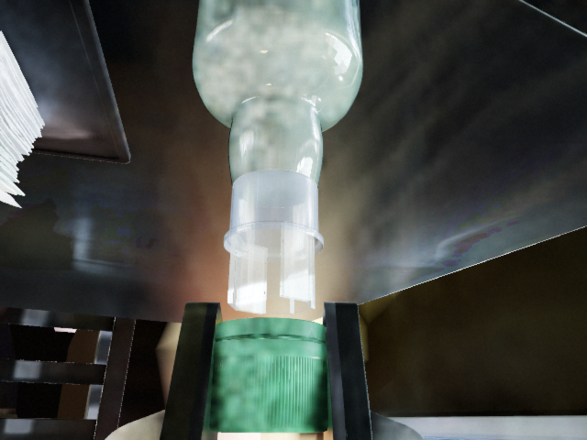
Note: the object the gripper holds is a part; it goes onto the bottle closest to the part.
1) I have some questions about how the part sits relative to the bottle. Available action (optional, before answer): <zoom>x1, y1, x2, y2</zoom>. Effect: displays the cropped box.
<zoom>150, 230, 350, 430</zoom>
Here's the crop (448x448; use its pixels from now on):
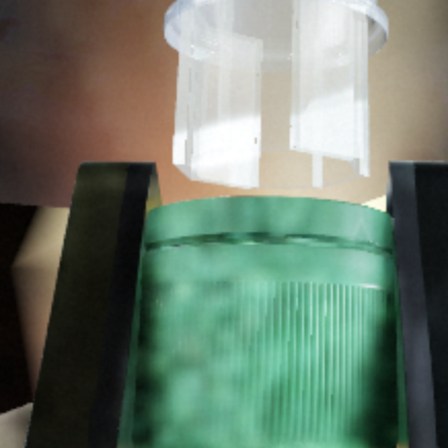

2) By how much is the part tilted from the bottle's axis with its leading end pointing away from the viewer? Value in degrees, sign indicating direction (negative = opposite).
0

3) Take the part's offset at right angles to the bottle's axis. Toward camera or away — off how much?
2.7 mm toward the camera.

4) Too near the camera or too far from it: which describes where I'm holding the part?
Too near the camera.

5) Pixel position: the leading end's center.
(269, 220)

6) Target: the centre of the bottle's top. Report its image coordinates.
(273, 169)

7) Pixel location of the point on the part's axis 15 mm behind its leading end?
(265, 382)

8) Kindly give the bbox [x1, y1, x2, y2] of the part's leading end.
[143, 194, 395, 241]

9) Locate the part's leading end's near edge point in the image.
(269, 194)

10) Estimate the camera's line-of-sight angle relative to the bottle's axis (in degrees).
78°

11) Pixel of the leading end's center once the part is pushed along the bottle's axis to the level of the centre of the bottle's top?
(270, 164)

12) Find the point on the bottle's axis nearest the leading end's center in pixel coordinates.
(271, 225)
